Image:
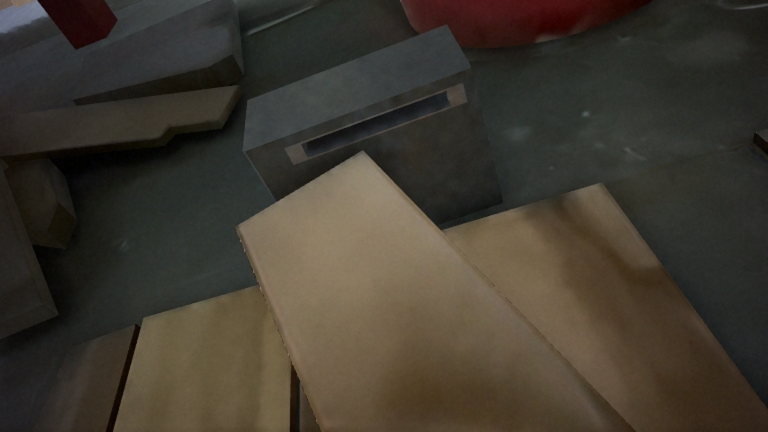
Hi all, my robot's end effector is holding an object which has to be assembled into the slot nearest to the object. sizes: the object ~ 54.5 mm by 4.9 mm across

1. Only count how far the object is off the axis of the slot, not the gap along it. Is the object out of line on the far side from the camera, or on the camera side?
On the far side from the camera, 18 mm.
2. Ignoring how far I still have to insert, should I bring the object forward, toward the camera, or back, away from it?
I should bring it forward.
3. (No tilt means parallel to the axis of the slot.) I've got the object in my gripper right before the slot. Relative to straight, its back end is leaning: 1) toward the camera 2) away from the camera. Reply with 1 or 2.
1
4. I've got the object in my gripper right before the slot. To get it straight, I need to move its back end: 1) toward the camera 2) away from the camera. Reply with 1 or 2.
2
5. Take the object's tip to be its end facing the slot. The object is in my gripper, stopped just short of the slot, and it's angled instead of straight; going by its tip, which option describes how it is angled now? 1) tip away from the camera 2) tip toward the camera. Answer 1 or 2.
1
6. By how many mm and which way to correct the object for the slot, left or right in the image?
30 mm right
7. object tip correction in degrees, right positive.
18
